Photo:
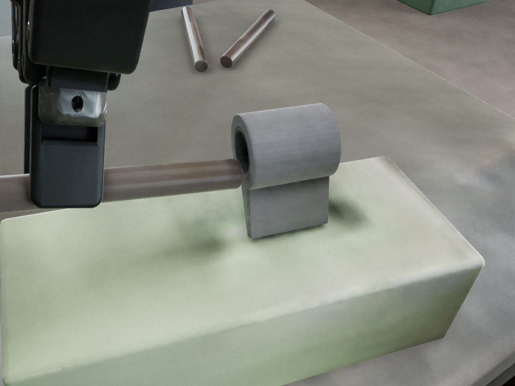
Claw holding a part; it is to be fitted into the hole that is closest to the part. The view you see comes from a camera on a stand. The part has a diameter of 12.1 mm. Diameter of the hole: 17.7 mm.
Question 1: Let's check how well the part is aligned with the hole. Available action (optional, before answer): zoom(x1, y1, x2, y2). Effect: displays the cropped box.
zoom(120, 110, 290, 280)
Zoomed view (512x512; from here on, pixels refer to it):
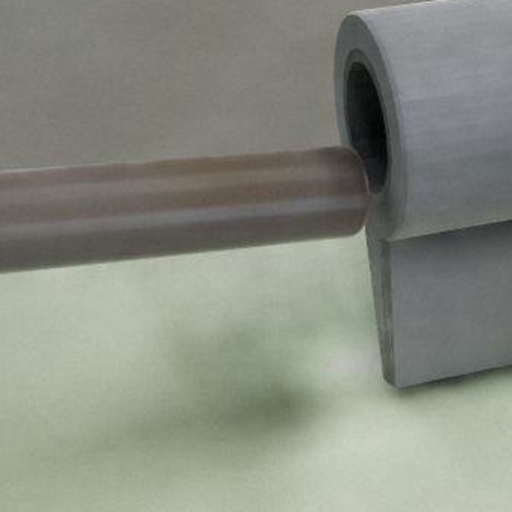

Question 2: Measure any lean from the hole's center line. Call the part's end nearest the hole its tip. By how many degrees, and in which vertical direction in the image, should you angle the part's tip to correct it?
4° up

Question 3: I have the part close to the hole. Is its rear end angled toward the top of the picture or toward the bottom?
Top

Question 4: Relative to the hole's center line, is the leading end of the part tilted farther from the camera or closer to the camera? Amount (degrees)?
Farther, 11 degrees

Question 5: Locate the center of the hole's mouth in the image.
[366, 127]

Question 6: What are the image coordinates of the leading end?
[352, 190]

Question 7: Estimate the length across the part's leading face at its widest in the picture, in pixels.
92 px

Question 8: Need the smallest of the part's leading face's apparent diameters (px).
40 px

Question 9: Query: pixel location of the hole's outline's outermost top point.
[355, 60]

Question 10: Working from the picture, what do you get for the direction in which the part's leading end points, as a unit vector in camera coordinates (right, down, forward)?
[0.88, -0.10, 0.46]

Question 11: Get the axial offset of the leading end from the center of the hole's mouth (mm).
3.2 mm

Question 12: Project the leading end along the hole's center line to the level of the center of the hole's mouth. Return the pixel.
[375, 187]

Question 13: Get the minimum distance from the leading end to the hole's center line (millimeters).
7.9 mm
